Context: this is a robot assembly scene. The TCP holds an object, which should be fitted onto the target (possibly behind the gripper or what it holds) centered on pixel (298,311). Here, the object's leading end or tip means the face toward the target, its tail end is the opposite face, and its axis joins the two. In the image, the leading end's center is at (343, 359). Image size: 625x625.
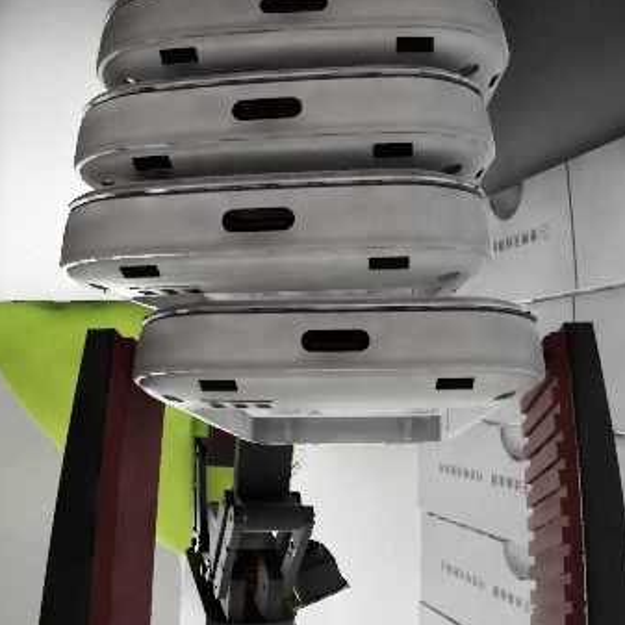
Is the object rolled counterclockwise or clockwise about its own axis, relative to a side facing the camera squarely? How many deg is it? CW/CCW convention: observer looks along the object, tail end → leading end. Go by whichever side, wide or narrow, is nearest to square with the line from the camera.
1° counterclockwise
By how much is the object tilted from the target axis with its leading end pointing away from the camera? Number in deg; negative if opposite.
10
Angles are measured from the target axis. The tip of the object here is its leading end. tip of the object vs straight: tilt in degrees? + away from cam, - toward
+10°
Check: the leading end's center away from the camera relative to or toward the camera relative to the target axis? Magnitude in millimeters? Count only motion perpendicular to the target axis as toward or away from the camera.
Can't tell exactly from this view: somewhere between 4.0 mm away and 22.0 mm away. A closer look or another angle would help.
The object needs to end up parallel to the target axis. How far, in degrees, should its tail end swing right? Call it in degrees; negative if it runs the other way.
1
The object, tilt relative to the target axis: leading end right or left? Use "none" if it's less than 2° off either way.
none
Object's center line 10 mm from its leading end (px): (343, 407)
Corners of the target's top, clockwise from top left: (57, 285), (487, 271), (419, 324), (212, 329)
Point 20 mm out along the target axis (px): (300, 412)
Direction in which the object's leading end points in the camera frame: [0.01, -0.97, 0.24]
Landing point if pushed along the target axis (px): (342, 313)
